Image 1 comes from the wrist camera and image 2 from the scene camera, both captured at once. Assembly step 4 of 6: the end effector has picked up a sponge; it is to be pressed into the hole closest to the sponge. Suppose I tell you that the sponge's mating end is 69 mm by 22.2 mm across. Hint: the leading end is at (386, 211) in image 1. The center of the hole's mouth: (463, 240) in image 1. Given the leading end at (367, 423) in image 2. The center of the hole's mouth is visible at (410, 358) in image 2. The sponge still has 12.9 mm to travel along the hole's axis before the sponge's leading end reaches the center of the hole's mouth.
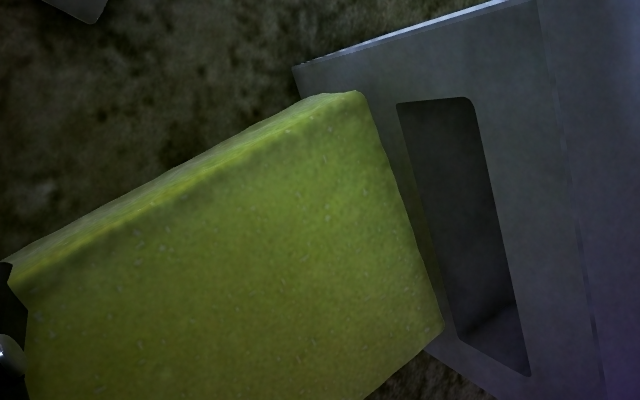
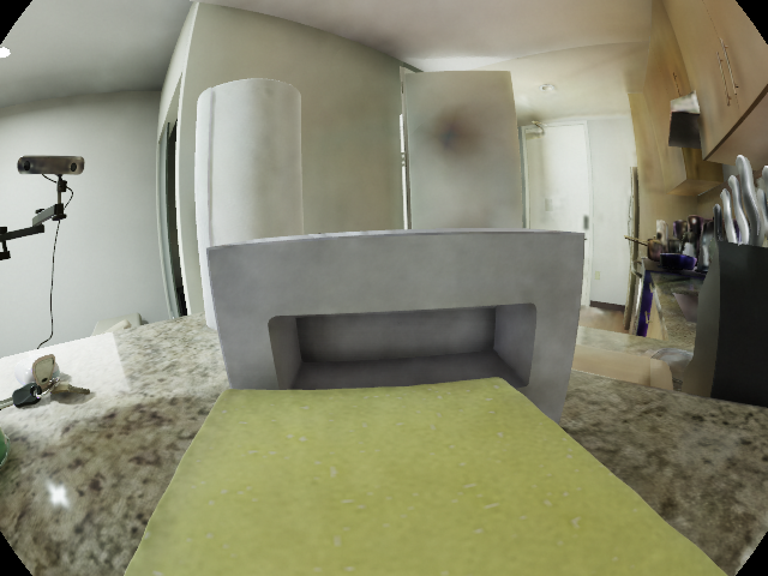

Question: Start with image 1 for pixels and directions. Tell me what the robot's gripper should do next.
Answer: Swing the sponge's tail end 7° toward the top of the picture, pivoting on its leading end. Twist it 3° anticlockwise, as seen from its tail end. Shift the sponge 15.8 mm toward the bottom of the picture and 4.0 mm toward the viewer. Then slide it straight in.
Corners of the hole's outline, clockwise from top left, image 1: (394, 102), (471, 96), (534, 382), (458, 339)
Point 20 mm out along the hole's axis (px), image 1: (402, 276)
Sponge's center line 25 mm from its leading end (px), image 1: (309, 265)
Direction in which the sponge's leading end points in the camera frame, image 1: [0.79, -0.51, 0.34]
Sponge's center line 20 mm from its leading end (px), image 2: (380, 479)
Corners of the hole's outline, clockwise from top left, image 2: (266, 316), (538, 300), (528, 386), (282, 405)
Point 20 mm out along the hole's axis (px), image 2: (422, 397)
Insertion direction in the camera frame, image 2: [-0.05, -0.20, 0.98]
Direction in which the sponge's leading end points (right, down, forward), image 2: [-0.17, -0.17, 0.97]
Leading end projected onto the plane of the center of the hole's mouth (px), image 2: (367, 396)
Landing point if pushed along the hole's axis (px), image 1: (424, 192)
